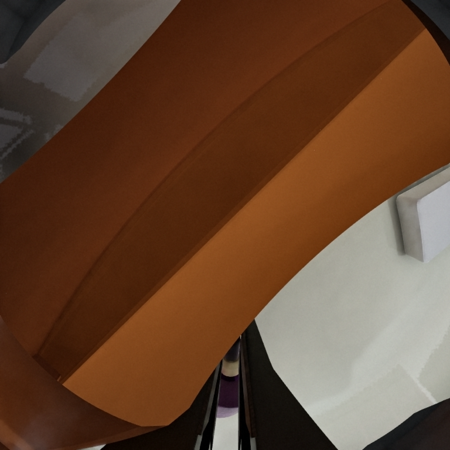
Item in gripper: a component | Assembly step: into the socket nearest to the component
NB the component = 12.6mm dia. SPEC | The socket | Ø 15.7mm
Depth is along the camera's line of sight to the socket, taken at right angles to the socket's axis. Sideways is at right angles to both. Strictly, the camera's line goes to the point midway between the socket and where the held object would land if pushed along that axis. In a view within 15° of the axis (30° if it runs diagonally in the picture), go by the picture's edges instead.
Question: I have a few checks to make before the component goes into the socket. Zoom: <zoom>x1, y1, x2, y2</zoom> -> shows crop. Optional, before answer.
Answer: <zoom>210, 310, 310, 410</zoom>
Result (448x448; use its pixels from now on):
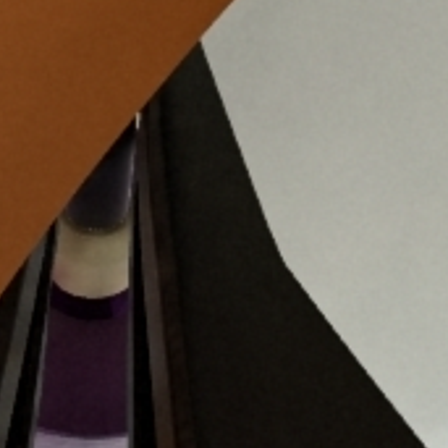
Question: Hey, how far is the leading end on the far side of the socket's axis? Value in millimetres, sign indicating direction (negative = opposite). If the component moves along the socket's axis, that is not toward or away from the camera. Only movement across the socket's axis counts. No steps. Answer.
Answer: -0.2
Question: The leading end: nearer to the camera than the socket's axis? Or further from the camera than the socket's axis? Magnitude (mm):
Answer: 0.2 mm nearer
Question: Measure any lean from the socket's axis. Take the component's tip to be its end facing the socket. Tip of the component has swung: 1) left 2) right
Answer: 2
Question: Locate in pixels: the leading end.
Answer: (93, 260)
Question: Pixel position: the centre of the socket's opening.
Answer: (89, 267)
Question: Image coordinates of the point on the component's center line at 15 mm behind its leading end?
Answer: (96, 206)
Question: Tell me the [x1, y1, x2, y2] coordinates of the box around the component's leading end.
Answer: [43, 219, 142, 302]
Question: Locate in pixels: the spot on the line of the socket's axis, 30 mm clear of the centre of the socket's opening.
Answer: (145, 173)
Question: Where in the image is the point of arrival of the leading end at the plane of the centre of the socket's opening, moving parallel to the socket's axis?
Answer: (88, 267)
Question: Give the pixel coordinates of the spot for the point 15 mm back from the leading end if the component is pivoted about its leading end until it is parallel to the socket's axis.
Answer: (119, 216)
